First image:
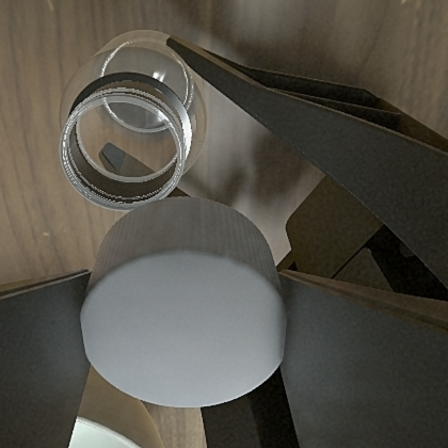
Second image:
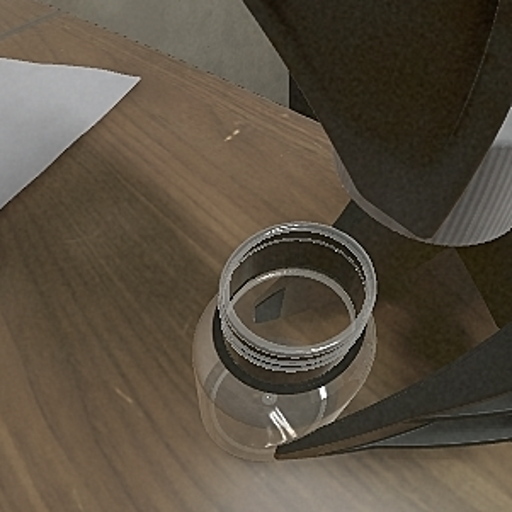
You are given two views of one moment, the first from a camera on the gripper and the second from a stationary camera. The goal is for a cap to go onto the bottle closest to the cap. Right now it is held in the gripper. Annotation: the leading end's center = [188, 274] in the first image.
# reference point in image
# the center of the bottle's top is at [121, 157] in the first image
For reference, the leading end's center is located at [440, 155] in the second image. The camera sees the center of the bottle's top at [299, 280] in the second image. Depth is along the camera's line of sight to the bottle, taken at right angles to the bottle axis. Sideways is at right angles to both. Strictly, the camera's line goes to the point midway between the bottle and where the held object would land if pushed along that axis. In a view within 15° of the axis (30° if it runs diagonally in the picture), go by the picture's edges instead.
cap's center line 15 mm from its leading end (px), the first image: [188, 327]
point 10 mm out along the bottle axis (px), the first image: [116, 173]
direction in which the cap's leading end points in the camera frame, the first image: [0.03, -0.44, 0.90]
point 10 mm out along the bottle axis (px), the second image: [305, 251]
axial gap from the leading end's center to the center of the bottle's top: 0.029 m
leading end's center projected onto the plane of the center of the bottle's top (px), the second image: [401, 264]
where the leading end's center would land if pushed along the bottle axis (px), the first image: [187, 206]
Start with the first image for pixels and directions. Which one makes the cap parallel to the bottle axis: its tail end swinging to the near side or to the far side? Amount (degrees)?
0°
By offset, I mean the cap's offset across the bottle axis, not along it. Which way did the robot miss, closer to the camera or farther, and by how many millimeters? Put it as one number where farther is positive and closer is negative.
+12 mm
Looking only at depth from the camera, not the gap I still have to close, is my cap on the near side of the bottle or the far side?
It's on the far side.
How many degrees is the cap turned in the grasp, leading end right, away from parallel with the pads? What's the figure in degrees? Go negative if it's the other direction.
-1
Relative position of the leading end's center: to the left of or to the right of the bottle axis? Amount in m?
right, 0.019 m
